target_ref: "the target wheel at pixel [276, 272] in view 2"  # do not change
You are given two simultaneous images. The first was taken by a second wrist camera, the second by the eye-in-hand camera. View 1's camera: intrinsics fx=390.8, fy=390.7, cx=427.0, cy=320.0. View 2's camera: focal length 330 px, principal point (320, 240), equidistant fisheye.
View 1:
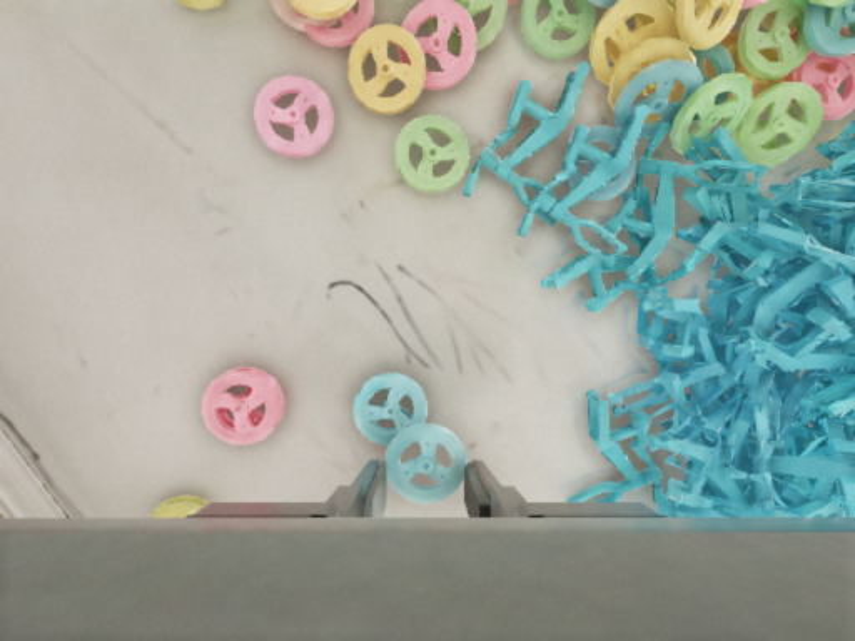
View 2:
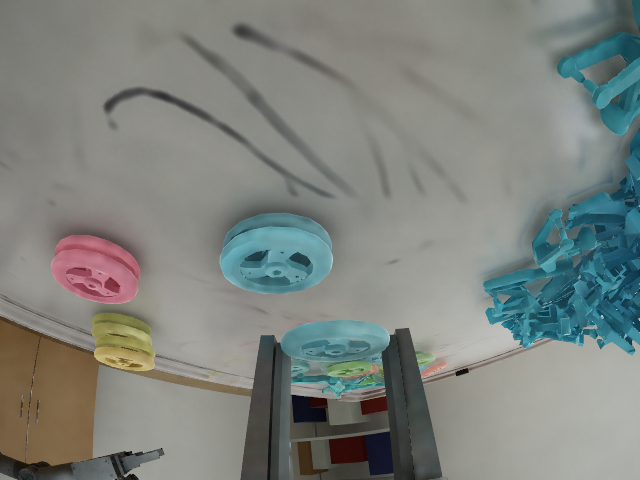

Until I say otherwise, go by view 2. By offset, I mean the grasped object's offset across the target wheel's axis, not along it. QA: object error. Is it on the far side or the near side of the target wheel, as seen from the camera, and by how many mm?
Far side, 13.5 mm

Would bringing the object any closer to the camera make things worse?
No

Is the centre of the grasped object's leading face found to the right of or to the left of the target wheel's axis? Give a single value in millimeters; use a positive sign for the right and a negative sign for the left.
14.6

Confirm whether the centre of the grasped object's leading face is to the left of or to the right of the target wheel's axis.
right

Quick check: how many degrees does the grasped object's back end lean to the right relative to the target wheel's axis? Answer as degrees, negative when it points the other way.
-4
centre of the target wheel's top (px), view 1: (390, 411)
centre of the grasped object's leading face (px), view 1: (425, 460)
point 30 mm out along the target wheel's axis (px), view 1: (388, 440)
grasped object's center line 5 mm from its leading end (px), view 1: (425, 466)
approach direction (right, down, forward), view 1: [-0.07, -0.09, 0.99]
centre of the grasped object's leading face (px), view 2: (334, 335)
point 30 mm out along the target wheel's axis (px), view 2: (281, 385)
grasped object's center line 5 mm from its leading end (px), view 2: (335, 352)
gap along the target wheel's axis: 14.4 mm
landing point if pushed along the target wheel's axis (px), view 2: (329, 290)
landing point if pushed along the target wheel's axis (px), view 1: (423, 444)

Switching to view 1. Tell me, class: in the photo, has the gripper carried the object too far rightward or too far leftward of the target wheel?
It has carried it too far rightward.

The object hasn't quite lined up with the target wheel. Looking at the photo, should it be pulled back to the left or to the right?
It should be pulled back to the left.
